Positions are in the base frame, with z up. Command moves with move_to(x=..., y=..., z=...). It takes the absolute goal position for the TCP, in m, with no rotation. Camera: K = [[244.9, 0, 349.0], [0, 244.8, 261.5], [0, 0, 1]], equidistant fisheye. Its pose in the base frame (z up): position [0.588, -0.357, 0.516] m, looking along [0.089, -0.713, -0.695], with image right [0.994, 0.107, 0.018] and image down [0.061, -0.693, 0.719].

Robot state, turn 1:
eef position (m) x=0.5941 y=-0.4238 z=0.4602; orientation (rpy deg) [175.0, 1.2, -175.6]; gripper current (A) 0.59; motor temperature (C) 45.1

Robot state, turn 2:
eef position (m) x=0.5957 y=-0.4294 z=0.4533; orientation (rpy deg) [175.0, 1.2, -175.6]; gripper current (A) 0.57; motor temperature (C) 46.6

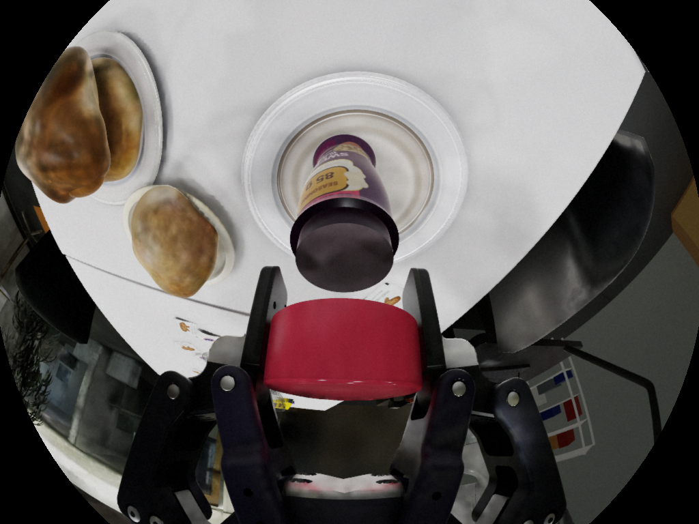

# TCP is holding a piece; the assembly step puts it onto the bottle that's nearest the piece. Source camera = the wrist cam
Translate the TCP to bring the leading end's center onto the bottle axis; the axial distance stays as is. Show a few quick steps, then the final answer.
Now at x=0.5957 y=-0.4294 z=0.4533
Move by x=0.0003 y=0.0000 z=0.0000
x: 0.5957 + 0.0003 = 0.5960
y: -0.4294 + 0.0000 = -0.4294
z: 0.4533 + 0.0000 = 0.4533
So: move_to(x=0.5960, y=-0.4294, z=0.4533)

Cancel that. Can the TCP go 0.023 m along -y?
move_to(x=0.5957, y=-0.4524, z=0.4533)

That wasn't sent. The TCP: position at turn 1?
x=0.5941 y=-0.4238 z=0.4602
